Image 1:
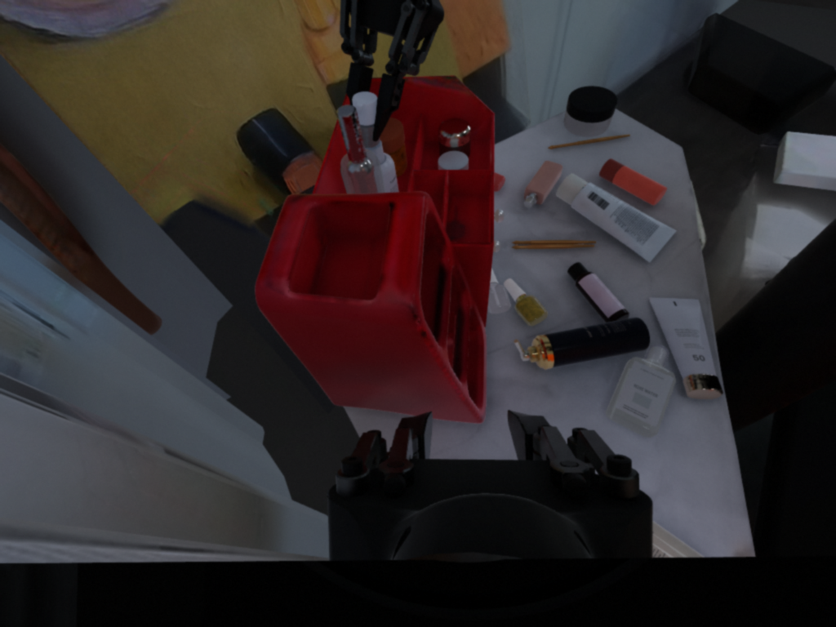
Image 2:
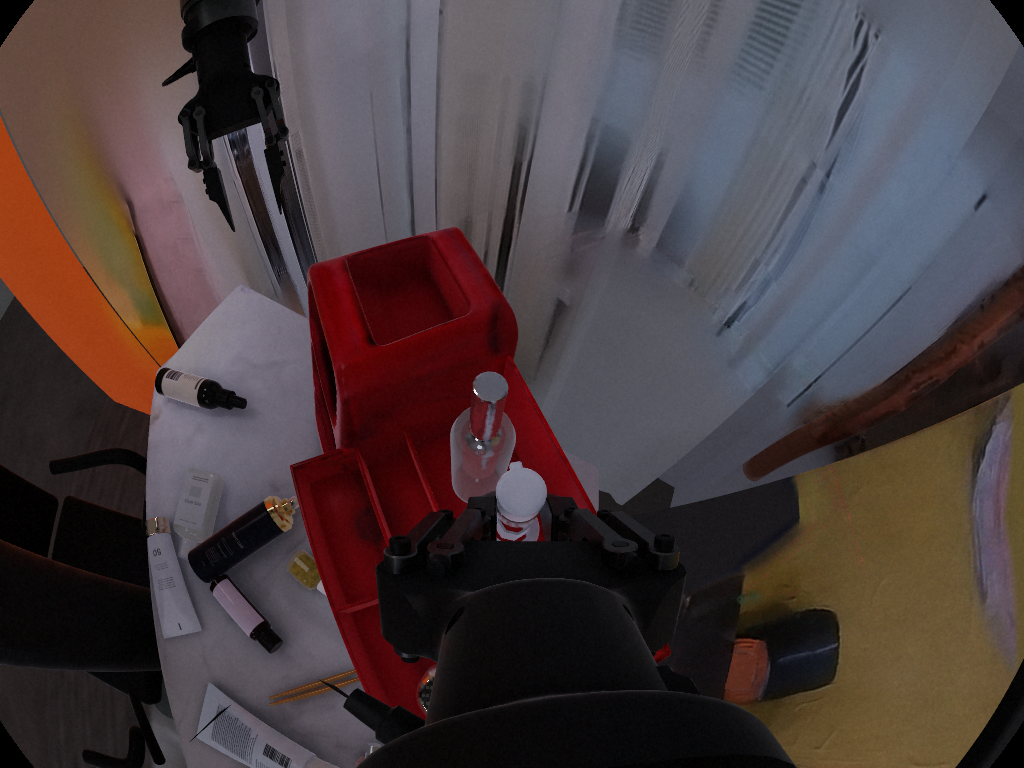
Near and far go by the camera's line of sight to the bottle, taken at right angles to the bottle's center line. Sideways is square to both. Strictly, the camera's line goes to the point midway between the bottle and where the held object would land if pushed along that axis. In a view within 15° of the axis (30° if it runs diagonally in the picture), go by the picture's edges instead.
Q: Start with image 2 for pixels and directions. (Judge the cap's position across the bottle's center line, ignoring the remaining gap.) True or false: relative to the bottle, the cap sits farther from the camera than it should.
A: True
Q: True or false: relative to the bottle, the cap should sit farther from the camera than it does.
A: False
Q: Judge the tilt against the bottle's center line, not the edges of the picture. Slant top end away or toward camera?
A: away
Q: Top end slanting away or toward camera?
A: toward
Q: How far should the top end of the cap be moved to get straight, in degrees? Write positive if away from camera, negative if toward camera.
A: +7.7°
